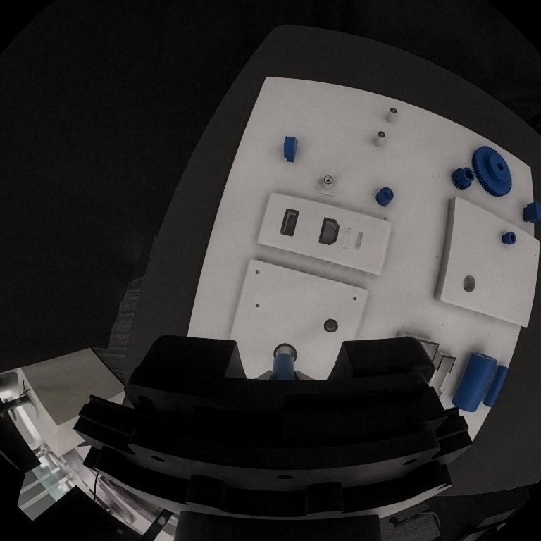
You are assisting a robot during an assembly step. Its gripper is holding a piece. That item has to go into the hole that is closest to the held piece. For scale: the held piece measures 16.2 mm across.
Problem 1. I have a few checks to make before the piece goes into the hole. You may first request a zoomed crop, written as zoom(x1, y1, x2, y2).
zoom(240, 320, 340, 420)
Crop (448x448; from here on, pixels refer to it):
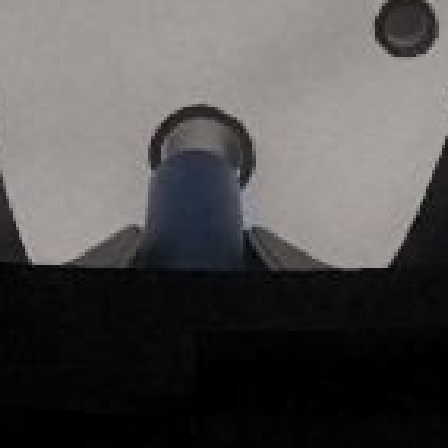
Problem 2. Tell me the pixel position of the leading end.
[194, 190]
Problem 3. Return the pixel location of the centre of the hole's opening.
[202, 157]
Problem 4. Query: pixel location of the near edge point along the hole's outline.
[215, 119]
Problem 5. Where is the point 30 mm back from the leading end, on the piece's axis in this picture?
[194, 261]
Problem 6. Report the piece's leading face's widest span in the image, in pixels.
91 px
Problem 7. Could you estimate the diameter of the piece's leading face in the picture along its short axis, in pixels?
82 px
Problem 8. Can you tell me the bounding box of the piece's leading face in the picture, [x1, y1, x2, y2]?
[148, 148, 239, 230]
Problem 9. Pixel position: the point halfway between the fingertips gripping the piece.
[190, 247]
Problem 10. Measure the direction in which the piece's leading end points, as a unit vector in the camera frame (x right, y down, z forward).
[0.05, 0.01, 1.00]
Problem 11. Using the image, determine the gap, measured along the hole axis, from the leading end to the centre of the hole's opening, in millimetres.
29 mm
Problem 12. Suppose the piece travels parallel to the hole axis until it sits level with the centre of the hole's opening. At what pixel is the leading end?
[211, 141]
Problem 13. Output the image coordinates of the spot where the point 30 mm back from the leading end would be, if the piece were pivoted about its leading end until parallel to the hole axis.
[170, 256]
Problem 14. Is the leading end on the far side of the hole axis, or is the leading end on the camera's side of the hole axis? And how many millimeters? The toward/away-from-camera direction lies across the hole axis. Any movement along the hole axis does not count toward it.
Camera's side, 4 mm
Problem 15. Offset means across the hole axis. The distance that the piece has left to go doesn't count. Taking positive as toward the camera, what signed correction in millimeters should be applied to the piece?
-4 mm
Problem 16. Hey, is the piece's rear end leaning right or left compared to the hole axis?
Right
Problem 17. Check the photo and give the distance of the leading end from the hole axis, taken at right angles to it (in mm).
4 mm
